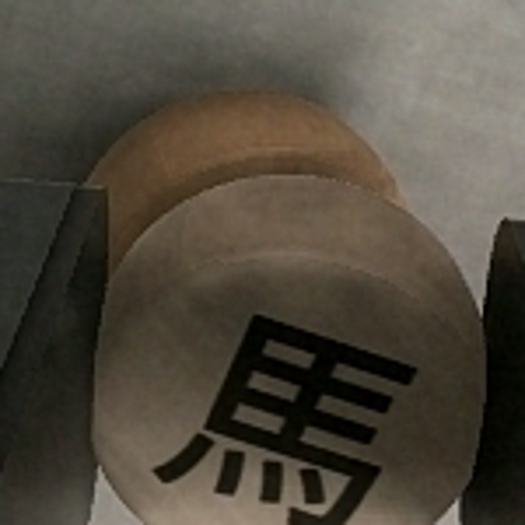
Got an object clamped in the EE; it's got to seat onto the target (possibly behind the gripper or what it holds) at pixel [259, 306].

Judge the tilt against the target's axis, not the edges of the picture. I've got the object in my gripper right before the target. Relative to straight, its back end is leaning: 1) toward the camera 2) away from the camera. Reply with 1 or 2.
1

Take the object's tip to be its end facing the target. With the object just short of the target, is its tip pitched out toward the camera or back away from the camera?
Back away from the camera

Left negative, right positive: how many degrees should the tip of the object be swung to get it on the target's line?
-13°

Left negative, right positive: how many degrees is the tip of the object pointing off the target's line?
13°

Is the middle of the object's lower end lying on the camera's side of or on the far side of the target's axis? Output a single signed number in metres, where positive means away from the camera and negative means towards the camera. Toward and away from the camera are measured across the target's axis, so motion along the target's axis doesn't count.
-0.002

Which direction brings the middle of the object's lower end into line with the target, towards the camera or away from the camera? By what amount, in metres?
Away, 0.002 m
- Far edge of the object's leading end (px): (342, 475)
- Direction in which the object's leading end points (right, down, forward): [0.03, -0.51, 0.86]

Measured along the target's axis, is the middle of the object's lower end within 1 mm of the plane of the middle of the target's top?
No
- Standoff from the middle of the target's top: 0.007 m
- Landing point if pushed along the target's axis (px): (264, 273)
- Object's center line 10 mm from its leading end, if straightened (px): (328, 426)
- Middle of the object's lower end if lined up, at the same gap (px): (284, 367)
